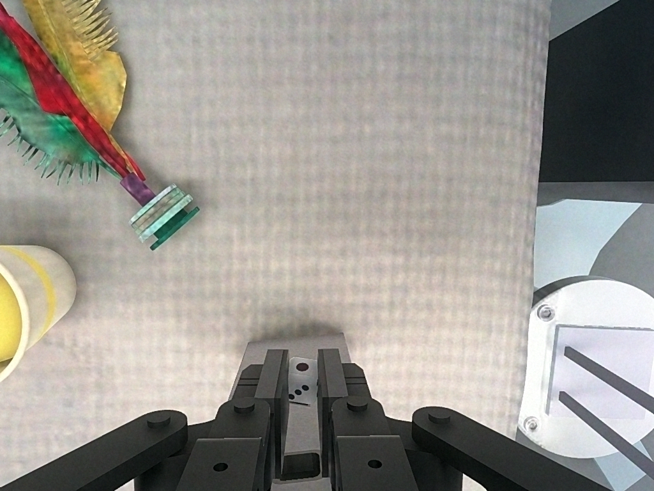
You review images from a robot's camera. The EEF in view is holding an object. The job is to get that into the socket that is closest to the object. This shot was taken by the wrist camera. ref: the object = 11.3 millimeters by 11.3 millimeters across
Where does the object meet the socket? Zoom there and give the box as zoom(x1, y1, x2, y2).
zoom(220, 311, 400, 491)
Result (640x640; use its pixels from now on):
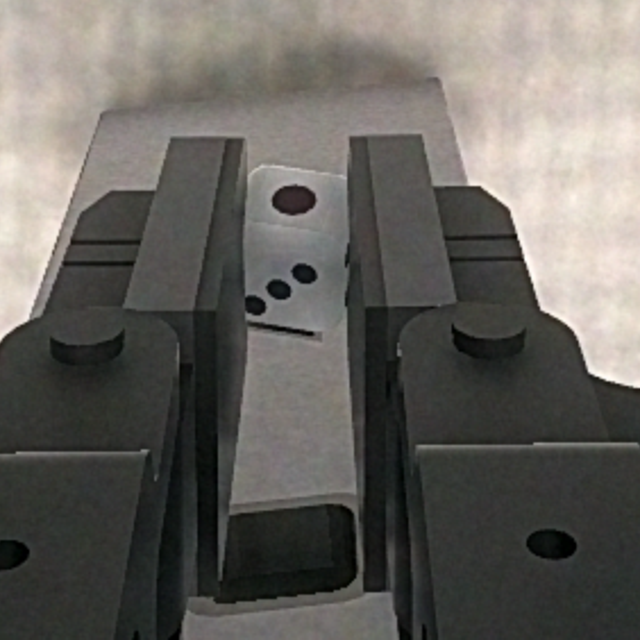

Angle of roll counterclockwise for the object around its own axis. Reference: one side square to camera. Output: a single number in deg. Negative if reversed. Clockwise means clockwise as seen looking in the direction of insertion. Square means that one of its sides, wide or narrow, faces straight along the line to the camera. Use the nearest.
-15

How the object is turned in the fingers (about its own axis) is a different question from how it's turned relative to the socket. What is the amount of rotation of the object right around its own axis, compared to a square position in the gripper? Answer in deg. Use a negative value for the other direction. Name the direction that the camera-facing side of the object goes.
-14

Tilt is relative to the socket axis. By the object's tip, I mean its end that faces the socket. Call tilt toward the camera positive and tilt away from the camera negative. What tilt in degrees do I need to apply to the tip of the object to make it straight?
+20°

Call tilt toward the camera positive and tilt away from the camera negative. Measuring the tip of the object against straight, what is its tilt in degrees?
-20°

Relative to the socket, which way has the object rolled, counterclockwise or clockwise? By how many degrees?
15° clockwise

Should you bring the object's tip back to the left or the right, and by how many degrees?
The right, 4°

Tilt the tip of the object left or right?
Right

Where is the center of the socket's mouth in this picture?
(280, 551)

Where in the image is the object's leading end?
(294, 293)

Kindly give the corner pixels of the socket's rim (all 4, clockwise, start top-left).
(208, 516), (354, 500), (359, 588), (199, 606)

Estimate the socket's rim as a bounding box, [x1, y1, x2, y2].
[199, 500, 359, 606]

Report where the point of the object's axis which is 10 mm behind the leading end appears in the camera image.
(294, 210)

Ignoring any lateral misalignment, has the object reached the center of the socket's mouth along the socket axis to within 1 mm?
No

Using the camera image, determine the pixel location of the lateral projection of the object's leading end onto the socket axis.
(254, 297)

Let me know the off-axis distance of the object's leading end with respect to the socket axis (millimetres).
4
